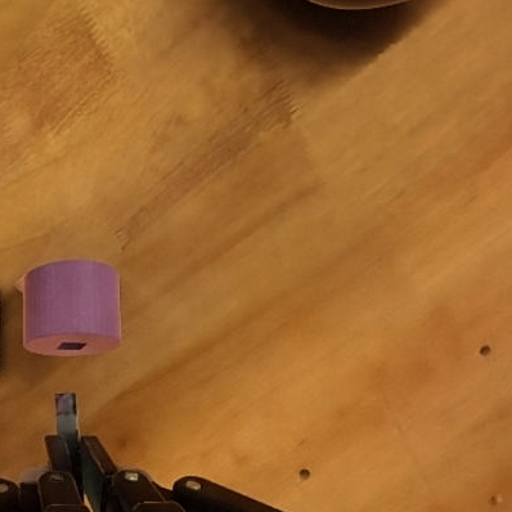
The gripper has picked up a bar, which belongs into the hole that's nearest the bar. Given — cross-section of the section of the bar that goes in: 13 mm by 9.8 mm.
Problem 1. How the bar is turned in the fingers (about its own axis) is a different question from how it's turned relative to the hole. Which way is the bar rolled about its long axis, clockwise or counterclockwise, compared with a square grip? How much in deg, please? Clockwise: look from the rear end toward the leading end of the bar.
Counterclockwise, 14 degrees
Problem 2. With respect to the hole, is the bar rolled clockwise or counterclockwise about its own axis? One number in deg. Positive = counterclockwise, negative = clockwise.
17
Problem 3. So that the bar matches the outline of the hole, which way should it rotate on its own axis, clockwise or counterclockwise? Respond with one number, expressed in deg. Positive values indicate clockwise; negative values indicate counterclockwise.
17
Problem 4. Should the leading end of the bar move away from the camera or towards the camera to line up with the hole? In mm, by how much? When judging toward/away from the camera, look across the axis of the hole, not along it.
Unclear from this view: somewhere between 3.0 mm towards and 9.0 mm away. I'd look again from closer, or from another side.
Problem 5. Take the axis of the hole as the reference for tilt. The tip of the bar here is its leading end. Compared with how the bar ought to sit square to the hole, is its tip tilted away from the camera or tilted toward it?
Away from the camera
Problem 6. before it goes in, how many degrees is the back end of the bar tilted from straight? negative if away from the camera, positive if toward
+9°
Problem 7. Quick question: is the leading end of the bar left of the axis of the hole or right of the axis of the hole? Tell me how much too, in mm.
Left, 3.0 mm
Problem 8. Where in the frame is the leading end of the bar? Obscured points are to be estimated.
(66, 396)
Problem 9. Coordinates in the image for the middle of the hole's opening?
(71, 346)
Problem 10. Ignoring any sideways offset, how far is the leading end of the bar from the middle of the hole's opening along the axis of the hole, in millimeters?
24.5 mm
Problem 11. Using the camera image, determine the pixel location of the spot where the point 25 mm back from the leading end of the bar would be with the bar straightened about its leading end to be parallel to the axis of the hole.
(67, 450)
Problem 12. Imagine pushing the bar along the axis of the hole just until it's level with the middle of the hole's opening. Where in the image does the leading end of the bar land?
(65, 345)
